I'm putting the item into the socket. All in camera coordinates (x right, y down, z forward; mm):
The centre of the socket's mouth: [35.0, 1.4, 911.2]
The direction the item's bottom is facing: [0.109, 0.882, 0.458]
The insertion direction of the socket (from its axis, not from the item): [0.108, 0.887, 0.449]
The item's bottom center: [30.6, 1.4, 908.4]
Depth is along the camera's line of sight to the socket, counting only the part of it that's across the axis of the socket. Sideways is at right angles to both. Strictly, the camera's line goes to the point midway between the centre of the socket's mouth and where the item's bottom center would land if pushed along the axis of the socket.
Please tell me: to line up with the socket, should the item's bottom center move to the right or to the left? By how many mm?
right, 4.2 mm
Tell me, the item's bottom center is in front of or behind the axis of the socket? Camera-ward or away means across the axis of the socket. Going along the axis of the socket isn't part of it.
in front
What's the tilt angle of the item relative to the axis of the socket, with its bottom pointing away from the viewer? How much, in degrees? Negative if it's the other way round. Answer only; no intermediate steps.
1
